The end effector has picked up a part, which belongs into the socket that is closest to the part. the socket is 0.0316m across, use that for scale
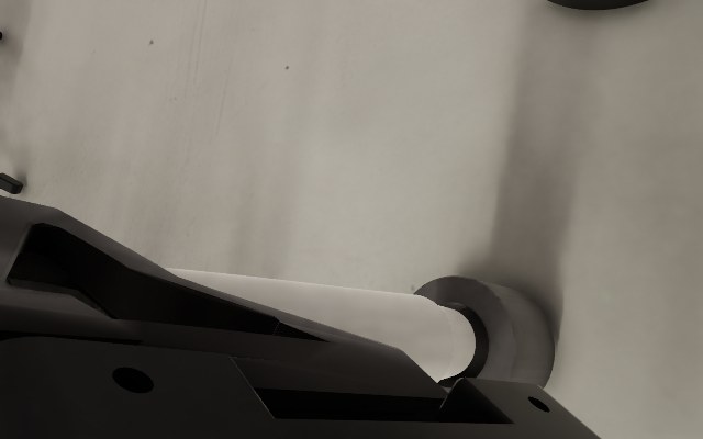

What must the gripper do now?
Tilt the part's back end 3° toward the top of the picture, pivoting on its leading end. Shift the part 5.8 mm away from the viewer. Then push it straight in.
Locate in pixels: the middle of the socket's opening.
(450, 344)
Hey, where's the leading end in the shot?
(446, 342)
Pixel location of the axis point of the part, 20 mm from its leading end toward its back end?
(416, 342)
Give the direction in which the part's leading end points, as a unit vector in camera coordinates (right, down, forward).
[0.60, 0.13, 0.79]
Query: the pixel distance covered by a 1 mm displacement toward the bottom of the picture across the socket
2.7
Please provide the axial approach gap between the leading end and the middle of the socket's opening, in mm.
13.5 mm
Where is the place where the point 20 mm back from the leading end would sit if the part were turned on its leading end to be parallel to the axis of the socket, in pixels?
(416, 339)
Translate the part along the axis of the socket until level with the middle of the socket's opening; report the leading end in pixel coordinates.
(464, 343)
